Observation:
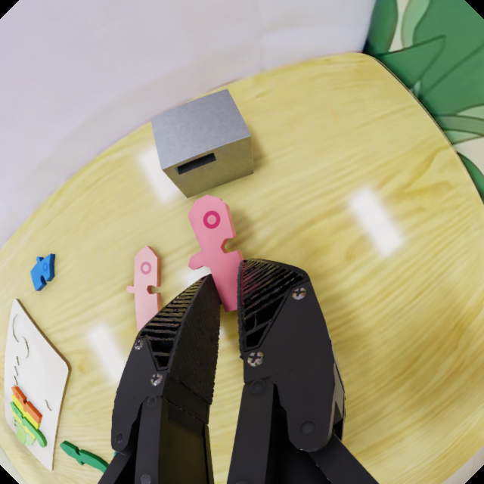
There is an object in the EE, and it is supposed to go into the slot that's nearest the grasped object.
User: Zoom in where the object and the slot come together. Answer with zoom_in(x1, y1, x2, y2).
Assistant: zoom_in(100, 130, 290, 320)
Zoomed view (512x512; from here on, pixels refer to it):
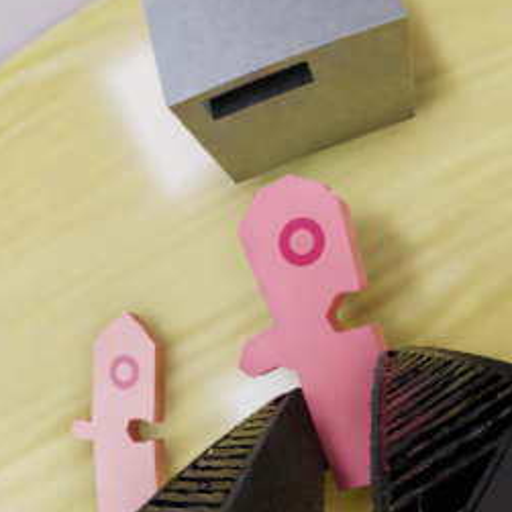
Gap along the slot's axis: 24 mm

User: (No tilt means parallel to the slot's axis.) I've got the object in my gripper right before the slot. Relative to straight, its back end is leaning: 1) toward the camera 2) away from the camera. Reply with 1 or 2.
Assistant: 2

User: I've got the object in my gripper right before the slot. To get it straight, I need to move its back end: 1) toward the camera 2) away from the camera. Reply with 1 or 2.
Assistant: 1
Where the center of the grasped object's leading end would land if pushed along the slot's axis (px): x=250, y=93

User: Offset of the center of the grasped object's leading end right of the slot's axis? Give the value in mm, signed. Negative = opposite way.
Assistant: -2

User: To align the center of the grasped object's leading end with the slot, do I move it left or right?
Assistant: Right
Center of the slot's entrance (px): x=258, y=91
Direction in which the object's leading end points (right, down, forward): [-0.34, -0.94, 0.06]

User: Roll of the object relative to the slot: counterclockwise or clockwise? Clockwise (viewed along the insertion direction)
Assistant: Counterclockwise
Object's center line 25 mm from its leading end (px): x=317, y=293

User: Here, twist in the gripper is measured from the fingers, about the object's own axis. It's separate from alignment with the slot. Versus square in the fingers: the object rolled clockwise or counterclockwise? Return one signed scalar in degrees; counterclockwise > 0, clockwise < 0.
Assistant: +1.1
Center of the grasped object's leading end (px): x=279, y=184
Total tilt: 6.3°
